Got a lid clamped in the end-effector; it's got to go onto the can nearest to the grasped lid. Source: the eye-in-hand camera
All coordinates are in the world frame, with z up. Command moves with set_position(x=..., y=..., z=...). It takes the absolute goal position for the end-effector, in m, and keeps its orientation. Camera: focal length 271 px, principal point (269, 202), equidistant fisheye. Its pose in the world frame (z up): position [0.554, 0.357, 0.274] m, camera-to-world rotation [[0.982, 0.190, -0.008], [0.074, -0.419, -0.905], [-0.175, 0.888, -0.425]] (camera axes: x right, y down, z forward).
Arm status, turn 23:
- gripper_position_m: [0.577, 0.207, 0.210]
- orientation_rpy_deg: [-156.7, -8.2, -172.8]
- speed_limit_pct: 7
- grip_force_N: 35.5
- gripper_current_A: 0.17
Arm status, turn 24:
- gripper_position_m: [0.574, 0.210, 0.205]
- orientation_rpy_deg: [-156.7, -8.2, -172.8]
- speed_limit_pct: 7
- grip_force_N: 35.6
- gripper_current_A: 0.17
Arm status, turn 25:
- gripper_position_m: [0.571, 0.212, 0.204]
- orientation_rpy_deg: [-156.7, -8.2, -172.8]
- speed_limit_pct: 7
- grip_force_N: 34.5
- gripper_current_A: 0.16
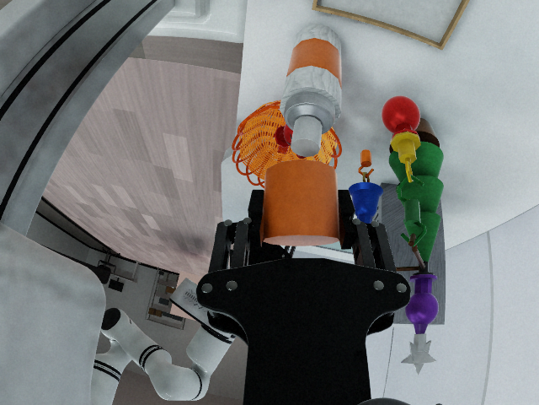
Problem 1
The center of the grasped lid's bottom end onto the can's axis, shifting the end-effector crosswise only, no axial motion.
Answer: set_position(x=0.571, y=0.216, z=0.204)
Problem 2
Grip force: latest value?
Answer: 34.5 N
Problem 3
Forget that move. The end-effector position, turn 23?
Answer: [0.577, 0.207, 0.210]
